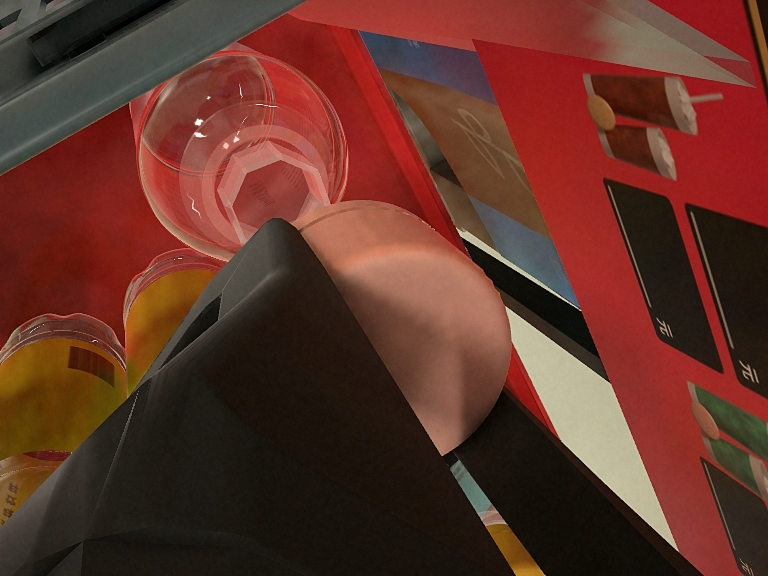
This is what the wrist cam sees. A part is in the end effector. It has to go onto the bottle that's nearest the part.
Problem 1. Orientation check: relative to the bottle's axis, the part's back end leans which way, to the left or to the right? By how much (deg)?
0°
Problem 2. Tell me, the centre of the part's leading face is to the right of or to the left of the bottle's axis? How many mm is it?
Left, 4.1 mm
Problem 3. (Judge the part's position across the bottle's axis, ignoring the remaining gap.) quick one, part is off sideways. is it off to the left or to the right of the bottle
to the left
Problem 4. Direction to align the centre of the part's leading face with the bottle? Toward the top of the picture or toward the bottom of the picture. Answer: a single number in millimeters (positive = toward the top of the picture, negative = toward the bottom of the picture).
-6.4
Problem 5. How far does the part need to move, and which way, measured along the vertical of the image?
6.4 mm toward the bottom
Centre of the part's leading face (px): [356, 306]
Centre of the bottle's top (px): [279, 206]
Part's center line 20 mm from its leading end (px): [399, 366]
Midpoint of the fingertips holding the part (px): [344, 316]
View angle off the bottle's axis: 17°
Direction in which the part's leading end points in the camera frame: [-0.28, -0.32, 0.91]
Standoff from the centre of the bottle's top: 83.1 mm
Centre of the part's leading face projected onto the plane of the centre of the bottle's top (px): [260, 179]
